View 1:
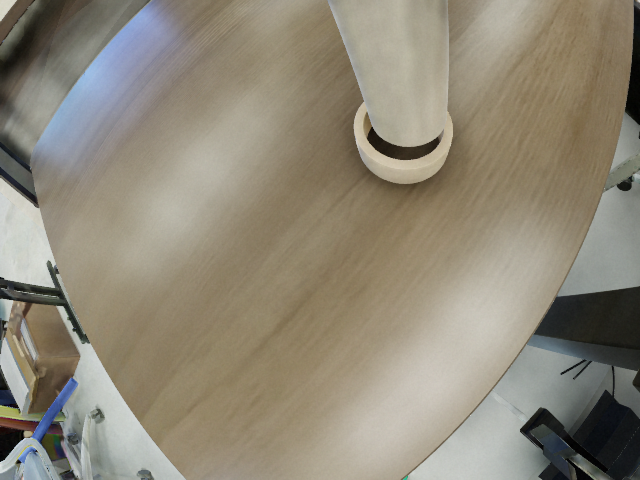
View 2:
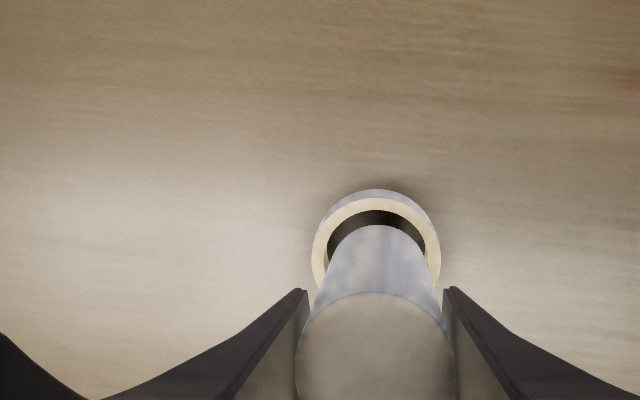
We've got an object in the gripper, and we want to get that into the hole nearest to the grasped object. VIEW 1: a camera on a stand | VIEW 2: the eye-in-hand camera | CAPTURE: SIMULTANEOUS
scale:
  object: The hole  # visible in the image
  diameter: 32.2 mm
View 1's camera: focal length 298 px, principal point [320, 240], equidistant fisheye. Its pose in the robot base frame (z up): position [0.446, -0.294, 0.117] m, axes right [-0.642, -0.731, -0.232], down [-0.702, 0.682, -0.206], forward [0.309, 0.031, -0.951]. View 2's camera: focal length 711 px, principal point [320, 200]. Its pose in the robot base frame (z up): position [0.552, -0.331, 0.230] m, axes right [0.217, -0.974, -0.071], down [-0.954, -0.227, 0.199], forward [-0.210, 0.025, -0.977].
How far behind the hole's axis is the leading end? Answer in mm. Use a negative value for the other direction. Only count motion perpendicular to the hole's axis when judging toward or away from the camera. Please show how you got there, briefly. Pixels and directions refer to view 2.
View 2: leading end at [378, 272], hole at [375, 260]
View 1: leading end at [408, 115], hole at [403, 124]
Let g be the gap along the axis, d the offset away from view 2's camera, and s the offset to the right in view 2
s ≈ 0.6 mm
In view 2 it looks 3.4 mm out along the axis: 0.28 g + 0.96 d = 3.4
In view 1 it looks 3.3 mm out along the axis: 0.56 g - 0.36 d + 0.75 s = 3.3
Solving: g = 6.2 mm, d = 1.7 mm
Answer: 1.7

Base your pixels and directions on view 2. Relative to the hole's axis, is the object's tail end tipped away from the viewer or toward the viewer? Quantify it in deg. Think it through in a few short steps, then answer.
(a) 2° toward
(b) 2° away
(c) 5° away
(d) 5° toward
If it were straight, the object would be seen about 17° from end-on
It's seen about 12° from end-on
Its tail end leans 17 - 12 = 5° toward the viewer, so its leading end points away from the viewer
Answer: d

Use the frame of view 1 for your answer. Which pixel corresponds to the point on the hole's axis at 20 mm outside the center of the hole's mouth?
[403, 92]

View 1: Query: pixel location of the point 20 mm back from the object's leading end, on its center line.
[403, 79]

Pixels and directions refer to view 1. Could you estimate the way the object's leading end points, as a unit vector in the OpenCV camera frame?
[0.31, 0.24, 0.92]

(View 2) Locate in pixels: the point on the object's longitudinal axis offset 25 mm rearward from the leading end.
[377, 291]

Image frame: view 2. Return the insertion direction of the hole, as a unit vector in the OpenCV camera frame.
[0.07, -0.20, 0.98]

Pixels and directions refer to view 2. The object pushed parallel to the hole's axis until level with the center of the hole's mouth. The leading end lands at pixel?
[377, 266]

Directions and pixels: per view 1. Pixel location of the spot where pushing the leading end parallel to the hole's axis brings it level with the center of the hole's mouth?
[408, 124]
